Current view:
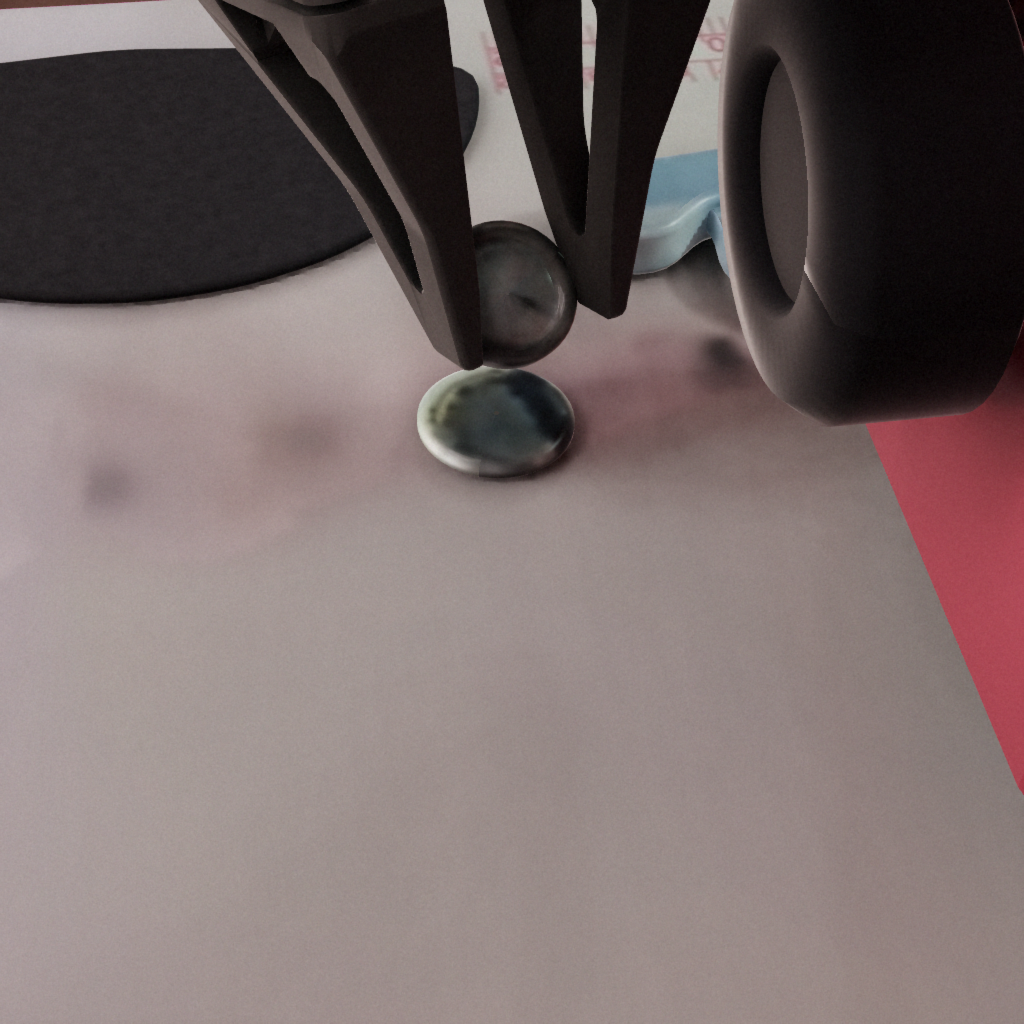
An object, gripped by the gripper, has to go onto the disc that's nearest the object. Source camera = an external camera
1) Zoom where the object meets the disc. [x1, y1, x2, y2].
[290, 130, 700, 540]
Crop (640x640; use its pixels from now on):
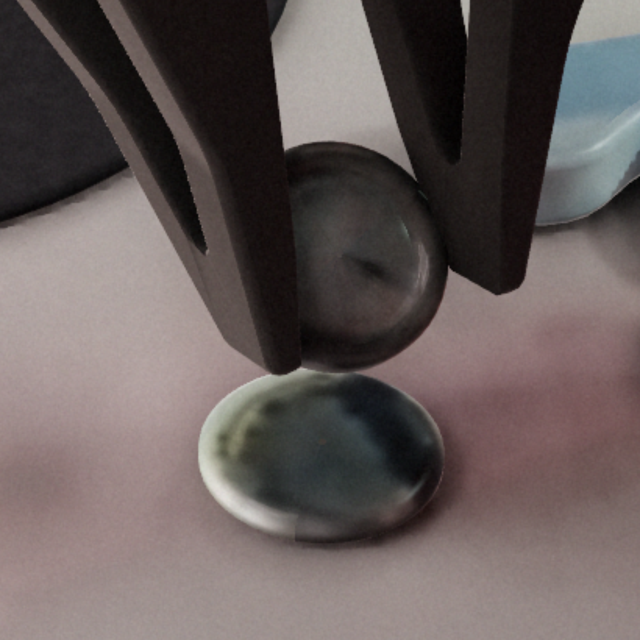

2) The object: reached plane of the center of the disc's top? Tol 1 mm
no

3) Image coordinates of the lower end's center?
(331, 259)

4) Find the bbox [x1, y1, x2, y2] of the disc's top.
[201, 363, 443, 524]

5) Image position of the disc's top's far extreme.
(325, 361)

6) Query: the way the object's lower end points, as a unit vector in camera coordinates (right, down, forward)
[-0.27, 0.15, 0.95]

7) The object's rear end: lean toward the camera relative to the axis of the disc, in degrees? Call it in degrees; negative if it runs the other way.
36

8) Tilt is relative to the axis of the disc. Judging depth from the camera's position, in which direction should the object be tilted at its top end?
Away from the camera's position

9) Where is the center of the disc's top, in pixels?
(321, 441)

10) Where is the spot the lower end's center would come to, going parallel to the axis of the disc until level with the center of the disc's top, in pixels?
(323, 444)

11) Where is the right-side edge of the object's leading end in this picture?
(442, 272)

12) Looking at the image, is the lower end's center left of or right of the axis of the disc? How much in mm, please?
0.2 mm right

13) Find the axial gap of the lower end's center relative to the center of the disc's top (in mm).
28.8

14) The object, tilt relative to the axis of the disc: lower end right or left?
left

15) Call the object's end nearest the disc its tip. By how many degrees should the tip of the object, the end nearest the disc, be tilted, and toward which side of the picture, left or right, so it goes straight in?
15° to the right
